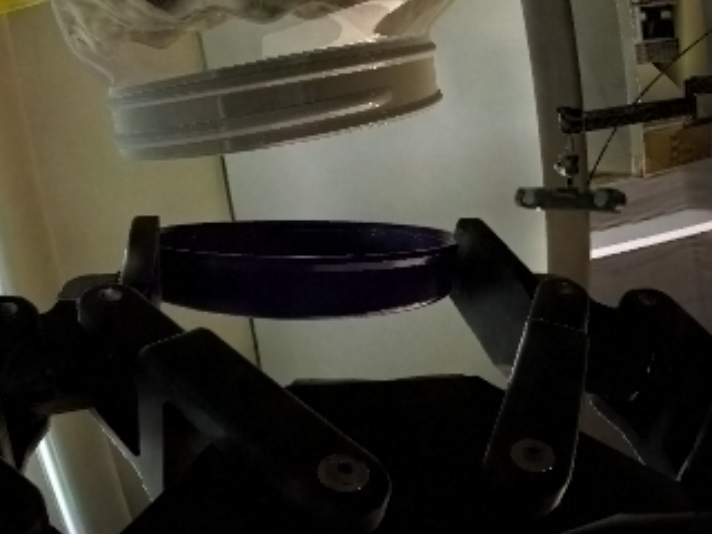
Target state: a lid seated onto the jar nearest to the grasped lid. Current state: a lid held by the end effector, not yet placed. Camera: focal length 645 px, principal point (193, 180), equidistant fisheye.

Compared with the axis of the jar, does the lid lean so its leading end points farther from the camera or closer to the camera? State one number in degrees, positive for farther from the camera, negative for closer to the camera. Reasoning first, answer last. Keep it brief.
Leading end at (297, 233)
10 mm back along its center line: (296, 268)
If it were straight, that would be at (301, 266)
The difference has a component of 2.0 px closer to the camera
At about 1.15 px/mm, that's 2.0 / 1.15 = 1.7 mm
Its back end leans asin(1.7 / 10) = 10° that way, so its leading end points farther from the camera
=> 10
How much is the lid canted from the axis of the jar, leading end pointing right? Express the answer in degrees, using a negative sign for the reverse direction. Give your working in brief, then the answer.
Leading end at (297, 233)
10 mm back along its center line: (296, 268)
If it were straight, that would be at (301, 266)
The difference has a component of 5.3 px left
At about 3.45 px/mm, that's 5.3 / 3.45 = 1.5 mm
Its back end leans asin(1.5 / 10) = 9° that way, so its leading end points right
=> 9
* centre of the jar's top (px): (278, 125)
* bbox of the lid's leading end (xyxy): [131, 219, 463, 257]
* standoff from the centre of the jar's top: 32.1 mm
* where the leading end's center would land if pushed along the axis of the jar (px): (279, 123)
